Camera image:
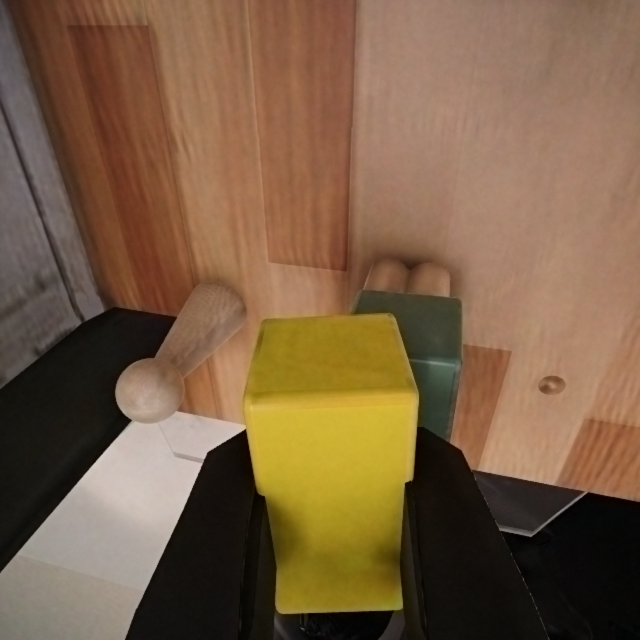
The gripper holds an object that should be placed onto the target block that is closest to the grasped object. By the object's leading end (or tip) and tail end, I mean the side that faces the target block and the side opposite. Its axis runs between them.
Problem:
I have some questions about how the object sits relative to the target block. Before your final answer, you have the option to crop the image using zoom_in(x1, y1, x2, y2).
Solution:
zoom_in(190, 250, 560, 620)
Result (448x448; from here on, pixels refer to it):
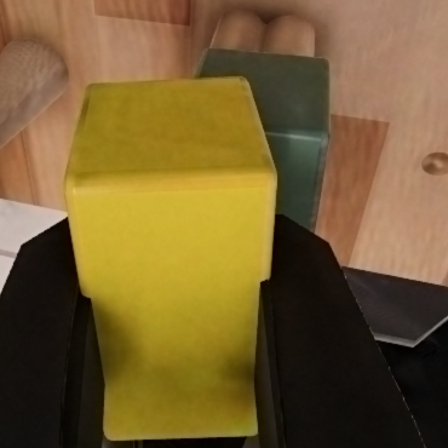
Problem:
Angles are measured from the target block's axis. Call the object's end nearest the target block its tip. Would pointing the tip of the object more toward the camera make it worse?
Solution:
No
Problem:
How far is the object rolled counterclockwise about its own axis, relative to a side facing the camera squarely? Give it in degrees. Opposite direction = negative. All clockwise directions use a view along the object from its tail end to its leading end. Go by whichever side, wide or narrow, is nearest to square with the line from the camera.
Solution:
0
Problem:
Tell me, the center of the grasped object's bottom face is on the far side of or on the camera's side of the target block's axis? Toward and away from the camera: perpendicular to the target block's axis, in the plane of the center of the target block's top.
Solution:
far side
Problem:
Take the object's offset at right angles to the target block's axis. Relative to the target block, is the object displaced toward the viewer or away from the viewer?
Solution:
Away from the viewer
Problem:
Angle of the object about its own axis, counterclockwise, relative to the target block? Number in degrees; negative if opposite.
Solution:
1
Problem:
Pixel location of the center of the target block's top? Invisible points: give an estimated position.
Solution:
(247, 182)
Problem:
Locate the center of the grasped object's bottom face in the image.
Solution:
(172, 208)
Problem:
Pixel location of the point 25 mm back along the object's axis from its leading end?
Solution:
(176, 312)
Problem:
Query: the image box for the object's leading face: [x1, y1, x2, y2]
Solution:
[84, 72, 247, 313]
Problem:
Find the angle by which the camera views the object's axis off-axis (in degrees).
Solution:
41 degrees
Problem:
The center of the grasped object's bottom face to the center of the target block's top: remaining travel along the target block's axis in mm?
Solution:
7 mm
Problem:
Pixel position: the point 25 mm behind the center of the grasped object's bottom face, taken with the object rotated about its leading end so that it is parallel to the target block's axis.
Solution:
(137, 317)
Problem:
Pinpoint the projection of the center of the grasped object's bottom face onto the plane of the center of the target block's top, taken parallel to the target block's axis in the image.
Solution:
(179, 185)
